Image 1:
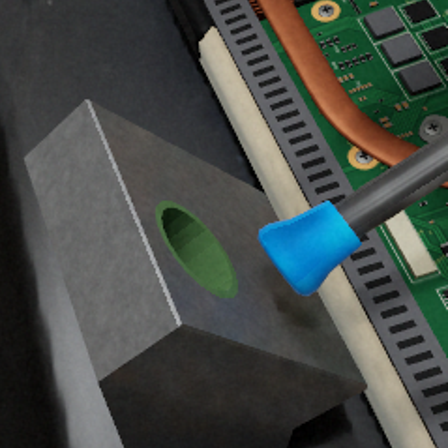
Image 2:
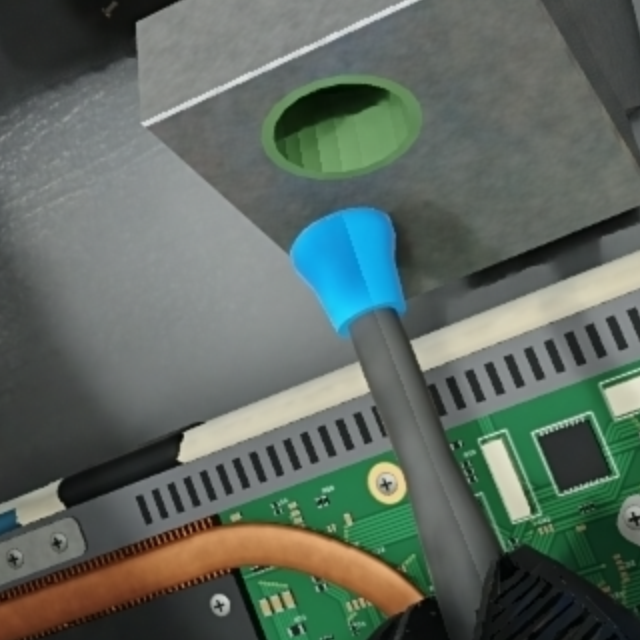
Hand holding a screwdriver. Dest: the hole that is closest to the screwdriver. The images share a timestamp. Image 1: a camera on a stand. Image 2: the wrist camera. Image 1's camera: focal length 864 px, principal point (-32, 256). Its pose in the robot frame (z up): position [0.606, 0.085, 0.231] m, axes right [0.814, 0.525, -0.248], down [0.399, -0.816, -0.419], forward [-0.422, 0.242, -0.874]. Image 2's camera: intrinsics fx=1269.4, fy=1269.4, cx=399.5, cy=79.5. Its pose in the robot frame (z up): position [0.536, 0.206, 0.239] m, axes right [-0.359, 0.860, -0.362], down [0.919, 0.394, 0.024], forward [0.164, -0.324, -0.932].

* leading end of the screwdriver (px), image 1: (278, 266)
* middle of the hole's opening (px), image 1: (197, 248)
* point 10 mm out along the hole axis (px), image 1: (240, 216)
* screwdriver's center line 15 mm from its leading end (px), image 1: (353, 217)
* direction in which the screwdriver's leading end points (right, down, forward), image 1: [-0.75, 0.57, 0.33]
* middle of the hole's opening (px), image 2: (342, 129)
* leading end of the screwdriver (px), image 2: (338, 231)
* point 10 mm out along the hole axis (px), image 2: (353, 188)
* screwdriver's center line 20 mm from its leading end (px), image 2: (389, 364)
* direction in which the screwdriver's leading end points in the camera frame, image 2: [-0.36, -0.80, 0.49]
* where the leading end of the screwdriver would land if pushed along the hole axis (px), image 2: (329, 183)
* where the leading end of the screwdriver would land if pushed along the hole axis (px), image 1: (241, 291)
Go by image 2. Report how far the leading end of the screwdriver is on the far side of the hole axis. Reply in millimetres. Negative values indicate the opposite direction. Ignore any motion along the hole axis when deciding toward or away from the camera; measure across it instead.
11
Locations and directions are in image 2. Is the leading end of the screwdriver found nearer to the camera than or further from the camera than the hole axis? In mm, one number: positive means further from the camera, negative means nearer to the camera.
11
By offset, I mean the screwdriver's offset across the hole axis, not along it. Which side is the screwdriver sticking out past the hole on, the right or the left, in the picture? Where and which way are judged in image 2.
left
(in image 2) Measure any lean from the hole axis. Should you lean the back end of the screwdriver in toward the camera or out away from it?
toward
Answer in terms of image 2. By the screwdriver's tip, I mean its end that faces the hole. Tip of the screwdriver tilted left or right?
Left
